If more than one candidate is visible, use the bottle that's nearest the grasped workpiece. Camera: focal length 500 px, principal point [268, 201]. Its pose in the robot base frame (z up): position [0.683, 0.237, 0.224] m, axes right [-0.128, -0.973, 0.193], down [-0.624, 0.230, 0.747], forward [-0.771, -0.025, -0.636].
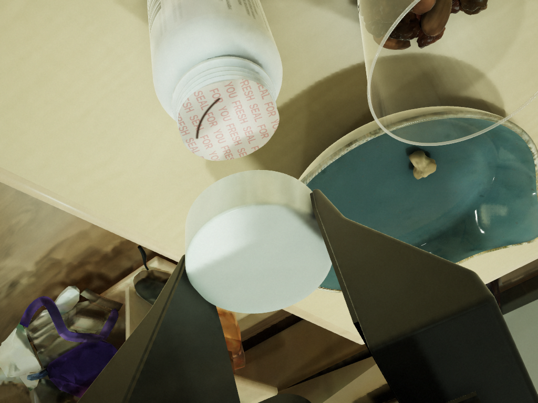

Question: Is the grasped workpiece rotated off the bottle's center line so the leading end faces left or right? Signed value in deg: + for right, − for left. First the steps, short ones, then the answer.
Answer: Leading end at [255, 227]
10 mm back along its center line: [258, 248]
If it were straight, that would be at [260, 253]
The difference has a component of 1.3 px left
At about 3.26 px/mm, that's 1.3 / 3.26 = 0.4 mm
Its tail end leans asin(0.4 / 10) = 2° that way, so its leading end points right
So: +2
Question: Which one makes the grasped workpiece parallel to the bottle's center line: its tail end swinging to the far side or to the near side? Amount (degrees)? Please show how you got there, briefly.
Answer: If it were straight, the grasped workpiece would be seen about 53° from end-on
It's seen about 39° from end-on
Its tail end leans 53 - 39 = 14° to the near side, so its leading end points to the far side
So: 14 degrees to the far side
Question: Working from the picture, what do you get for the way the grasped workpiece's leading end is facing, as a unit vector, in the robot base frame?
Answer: [-0.24, -0.03, -0.97]
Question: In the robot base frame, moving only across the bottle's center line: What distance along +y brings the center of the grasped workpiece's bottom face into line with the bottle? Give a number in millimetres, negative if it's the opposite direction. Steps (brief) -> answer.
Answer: Move right ≈ -0.5 mm, along [-0.02, -1.00, 0.00]
Move to the far side ≈ -9.9 mm, along [-1.00, 0.02, 0.00]
y: -0.5 × -1.0 + -9.9 × 0.02 = 0.3 mm
So: +0.3
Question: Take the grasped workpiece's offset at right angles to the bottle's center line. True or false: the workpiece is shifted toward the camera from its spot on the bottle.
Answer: False
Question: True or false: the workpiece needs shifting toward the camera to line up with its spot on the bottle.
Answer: True
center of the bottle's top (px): [230, 124]
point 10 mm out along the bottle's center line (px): [234, 142]
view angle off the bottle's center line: 41 degrees
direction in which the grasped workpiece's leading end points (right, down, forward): [-0.12, -0.58, 0.80]
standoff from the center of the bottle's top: 40.3 mm
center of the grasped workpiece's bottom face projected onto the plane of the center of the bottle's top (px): [236, 143]
